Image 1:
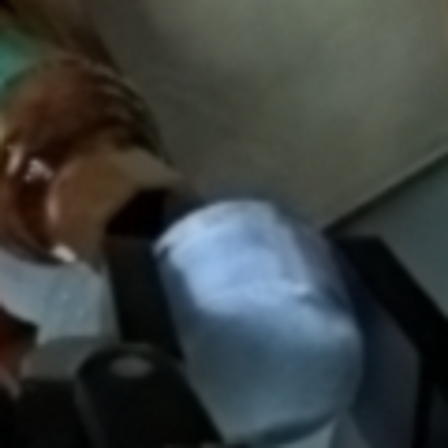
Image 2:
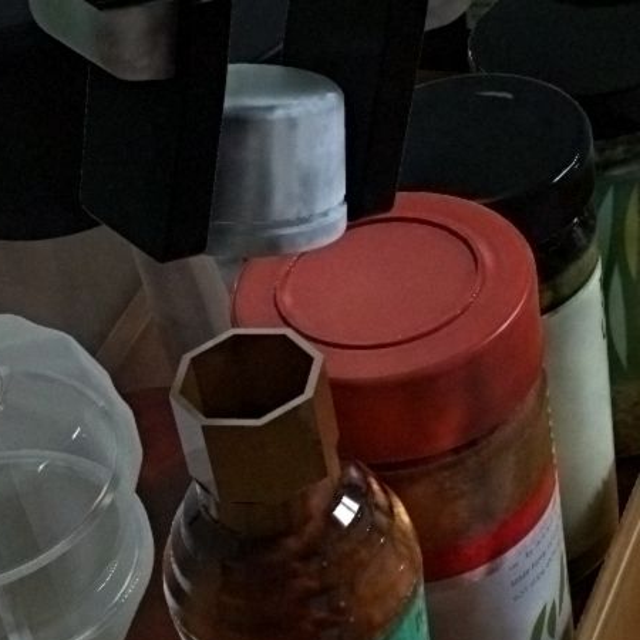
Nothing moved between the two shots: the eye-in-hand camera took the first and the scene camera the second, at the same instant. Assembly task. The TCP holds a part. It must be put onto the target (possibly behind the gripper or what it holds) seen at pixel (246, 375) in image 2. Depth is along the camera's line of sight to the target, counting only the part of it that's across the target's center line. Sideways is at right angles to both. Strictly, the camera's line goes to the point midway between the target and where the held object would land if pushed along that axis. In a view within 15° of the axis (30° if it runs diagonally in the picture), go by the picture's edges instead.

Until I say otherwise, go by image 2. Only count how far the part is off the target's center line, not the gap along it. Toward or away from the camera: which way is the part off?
Toward the camera

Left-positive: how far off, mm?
-4.0 mm

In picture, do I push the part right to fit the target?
No

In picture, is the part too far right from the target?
Yes

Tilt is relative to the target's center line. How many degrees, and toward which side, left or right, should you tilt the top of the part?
13 degrees, left

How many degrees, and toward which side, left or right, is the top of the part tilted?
13 degrees, right

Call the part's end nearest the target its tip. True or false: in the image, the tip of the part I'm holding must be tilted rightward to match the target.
True

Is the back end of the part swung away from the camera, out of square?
Yes

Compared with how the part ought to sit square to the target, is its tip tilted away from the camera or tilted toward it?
Toward it

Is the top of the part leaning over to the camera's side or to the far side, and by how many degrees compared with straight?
To the far side, 17 degrees.
